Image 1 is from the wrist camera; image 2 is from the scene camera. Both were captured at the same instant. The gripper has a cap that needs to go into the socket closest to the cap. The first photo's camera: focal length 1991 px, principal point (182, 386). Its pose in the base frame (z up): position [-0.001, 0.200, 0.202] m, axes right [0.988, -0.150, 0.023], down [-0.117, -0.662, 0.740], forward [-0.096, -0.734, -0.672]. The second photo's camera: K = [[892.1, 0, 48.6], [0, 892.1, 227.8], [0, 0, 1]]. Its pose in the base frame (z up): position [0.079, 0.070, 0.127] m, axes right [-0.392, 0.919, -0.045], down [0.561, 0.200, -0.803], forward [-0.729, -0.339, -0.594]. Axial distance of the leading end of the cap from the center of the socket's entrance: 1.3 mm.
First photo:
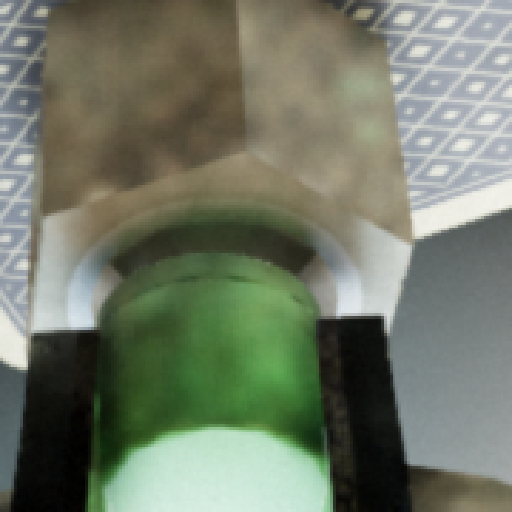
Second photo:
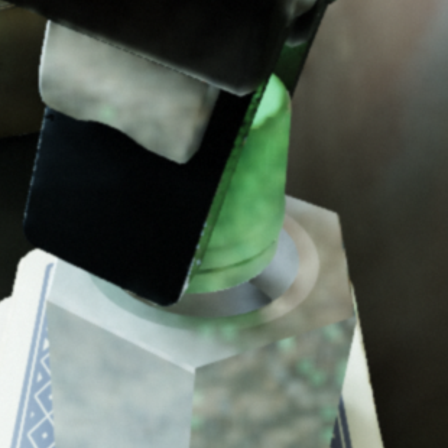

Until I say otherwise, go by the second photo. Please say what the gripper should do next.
Move the cap 2.1 mm right and 1.5 mm closer to the camera. Then push it straight in.
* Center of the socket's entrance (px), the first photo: (214, 307)
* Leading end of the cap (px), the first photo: (209, 331)
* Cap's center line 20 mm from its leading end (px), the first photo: (215, 477)
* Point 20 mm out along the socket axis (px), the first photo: (221, 447)
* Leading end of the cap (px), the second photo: (185, 237)
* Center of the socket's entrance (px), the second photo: (199, 252)
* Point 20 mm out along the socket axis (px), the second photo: (208, 126)
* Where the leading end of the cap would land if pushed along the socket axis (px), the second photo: (185, 244)
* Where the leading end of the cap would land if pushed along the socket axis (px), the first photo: (208, 323)
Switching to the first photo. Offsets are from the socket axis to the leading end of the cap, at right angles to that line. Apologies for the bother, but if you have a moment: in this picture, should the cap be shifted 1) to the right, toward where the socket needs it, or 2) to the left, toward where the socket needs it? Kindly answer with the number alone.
1
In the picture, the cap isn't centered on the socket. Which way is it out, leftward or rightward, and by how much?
Leftward, 0.7 mm
